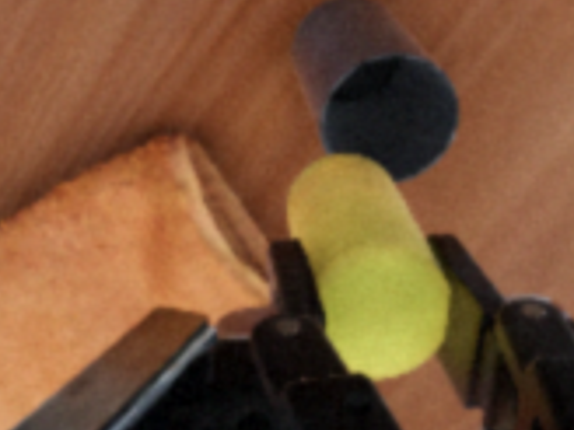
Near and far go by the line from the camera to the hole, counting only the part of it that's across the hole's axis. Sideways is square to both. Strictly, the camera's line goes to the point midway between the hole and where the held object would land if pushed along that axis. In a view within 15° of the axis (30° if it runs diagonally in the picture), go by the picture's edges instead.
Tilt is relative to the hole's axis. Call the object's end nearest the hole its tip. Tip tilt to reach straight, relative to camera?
11° toward the camera.
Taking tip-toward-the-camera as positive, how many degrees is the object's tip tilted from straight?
-11 degrees
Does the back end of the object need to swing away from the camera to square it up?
Yes
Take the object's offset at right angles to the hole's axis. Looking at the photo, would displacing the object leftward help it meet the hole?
No
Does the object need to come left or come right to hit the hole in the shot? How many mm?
Right, 23 mm
